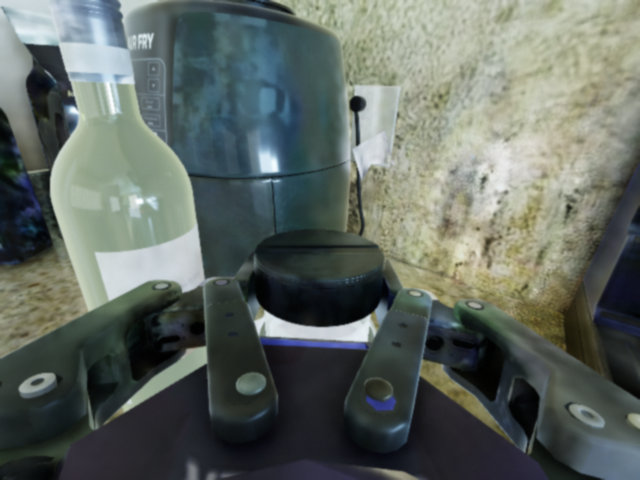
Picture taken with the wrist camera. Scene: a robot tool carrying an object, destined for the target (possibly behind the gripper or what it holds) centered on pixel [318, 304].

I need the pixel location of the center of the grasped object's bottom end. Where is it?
(318, 289)

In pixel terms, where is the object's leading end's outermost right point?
(379, 292)

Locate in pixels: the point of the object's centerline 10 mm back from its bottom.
(319, 269)

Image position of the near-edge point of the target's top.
(316, 344)

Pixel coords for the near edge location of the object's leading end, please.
(316, 327)

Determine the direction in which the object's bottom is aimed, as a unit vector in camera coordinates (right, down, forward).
[-0.04, 0.93, 0.35]

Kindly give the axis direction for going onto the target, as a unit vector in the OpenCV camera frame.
[-0.04, 0.90, 0.43]

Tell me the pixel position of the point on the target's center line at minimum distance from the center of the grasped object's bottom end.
(319, 289)

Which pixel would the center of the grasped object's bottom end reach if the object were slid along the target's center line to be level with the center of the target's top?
(317, 304)

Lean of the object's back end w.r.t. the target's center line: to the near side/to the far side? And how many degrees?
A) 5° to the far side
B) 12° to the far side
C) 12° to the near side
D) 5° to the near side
A

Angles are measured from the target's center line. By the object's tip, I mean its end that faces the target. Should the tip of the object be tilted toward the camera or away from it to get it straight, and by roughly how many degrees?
Away from the camera, 5°

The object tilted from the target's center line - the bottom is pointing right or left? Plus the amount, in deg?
0°
